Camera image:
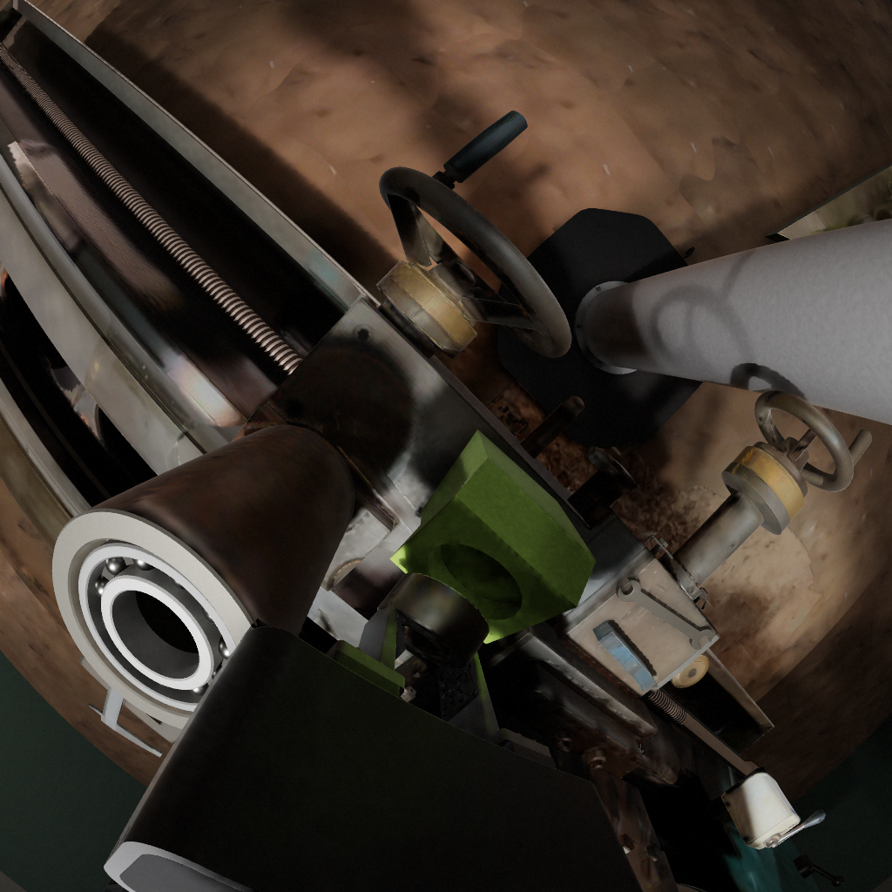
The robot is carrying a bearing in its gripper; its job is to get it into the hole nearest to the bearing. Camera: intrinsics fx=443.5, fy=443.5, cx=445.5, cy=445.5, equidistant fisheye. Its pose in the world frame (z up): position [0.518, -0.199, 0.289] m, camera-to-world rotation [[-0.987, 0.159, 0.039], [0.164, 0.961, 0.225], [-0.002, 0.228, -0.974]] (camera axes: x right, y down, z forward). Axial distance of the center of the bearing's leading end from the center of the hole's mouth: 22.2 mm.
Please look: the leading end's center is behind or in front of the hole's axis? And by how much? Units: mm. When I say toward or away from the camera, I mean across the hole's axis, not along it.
4 mm in front

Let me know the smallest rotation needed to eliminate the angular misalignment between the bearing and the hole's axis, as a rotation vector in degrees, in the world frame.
[7, -5, -3]

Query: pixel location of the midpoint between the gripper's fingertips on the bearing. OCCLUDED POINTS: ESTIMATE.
(420, 636)

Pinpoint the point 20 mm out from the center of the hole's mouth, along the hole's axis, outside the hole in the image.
(453, 611)

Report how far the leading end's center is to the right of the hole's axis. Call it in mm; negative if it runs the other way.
-5

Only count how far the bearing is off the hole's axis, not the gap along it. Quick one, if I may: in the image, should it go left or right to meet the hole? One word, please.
right

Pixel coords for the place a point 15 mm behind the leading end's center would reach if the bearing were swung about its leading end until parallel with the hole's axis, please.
(428, 627)

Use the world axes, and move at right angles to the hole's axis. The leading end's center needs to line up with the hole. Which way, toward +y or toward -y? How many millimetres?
6 mm +y

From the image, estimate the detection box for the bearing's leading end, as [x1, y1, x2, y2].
[402, 571, 490, 636]

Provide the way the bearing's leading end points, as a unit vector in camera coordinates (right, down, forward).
[0.54, -0.60, 0.59]

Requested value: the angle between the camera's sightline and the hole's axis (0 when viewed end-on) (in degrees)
56.0

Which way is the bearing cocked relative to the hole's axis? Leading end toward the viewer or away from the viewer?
toward

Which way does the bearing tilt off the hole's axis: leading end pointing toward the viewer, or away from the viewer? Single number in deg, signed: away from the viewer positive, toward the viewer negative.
-9.5

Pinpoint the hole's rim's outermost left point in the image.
(429, 554)

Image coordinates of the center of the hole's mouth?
(472, 584)

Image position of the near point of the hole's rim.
(492, 557)

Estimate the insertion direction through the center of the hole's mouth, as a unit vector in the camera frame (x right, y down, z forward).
[0.51, -0.49, 0.71]

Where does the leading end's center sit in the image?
(445, 605)

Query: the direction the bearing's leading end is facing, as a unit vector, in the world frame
[-0.60, -0.35, -0.72]
